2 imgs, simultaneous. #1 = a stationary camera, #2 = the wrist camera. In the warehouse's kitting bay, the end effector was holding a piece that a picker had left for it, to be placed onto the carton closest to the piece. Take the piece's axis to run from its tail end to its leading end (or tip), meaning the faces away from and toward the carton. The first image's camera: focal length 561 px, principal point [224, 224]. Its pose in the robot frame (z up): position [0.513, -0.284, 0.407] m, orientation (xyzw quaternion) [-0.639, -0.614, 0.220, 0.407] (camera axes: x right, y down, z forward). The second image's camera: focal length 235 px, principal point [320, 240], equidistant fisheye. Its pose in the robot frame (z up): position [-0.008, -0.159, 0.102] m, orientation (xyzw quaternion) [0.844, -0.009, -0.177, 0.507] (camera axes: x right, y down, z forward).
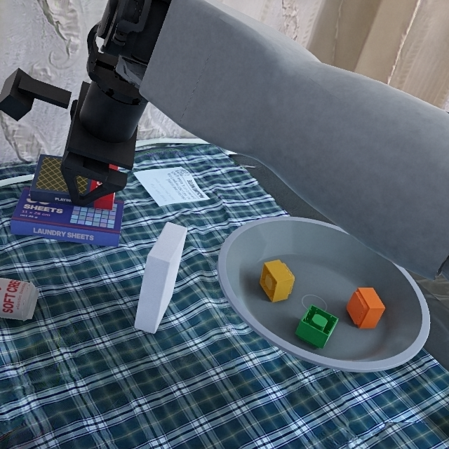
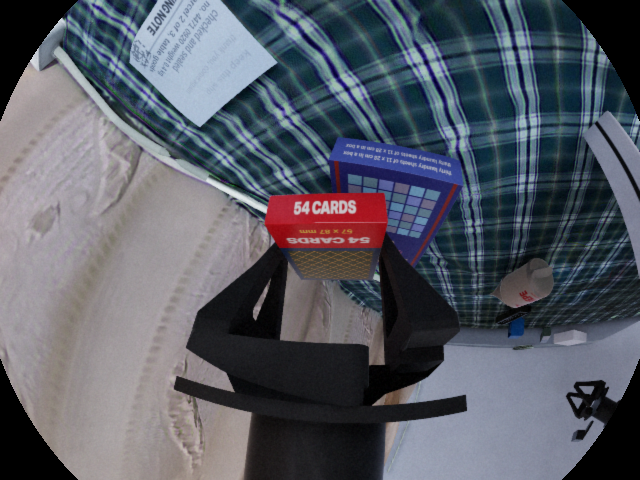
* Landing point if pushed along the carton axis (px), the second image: [336, 223]
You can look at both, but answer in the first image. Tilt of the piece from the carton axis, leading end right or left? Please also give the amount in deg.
3° right
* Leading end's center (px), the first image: [75, 187]
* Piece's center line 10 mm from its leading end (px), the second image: [332, 248]
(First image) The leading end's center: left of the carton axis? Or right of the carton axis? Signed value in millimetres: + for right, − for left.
3
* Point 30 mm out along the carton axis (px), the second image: [374, 274]
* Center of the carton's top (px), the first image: [70, 209]
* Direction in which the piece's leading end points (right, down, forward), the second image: [0.05, -0.90, 0.44]
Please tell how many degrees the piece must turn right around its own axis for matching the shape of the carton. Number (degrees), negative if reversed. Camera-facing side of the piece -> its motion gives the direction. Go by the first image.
0
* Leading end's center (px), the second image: [332, 234]
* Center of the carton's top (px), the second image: [383, 232]
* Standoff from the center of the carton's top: 9 mm
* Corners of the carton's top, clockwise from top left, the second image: [327, 159], [464, 186], [411, 273], [338, 257]
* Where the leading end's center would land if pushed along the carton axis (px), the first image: [75, 193]
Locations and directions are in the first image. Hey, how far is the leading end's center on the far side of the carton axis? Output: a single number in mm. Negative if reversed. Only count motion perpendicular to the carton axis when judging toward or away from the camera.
32
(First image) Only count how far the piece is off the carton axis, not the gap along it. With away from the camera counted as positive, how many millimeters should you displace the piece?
-32 mm
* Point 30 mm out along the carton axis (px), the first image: [72, 187]
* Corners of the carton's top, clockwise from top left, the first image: [24, 185], [125, 200], [120, 234], [10, 219]
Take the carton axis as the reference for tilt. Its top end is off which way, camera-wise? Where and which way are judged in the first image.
Toward the camera.
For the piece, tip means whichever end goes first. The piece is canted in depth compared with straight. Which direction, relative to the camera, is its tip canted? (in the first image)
Away from the camera
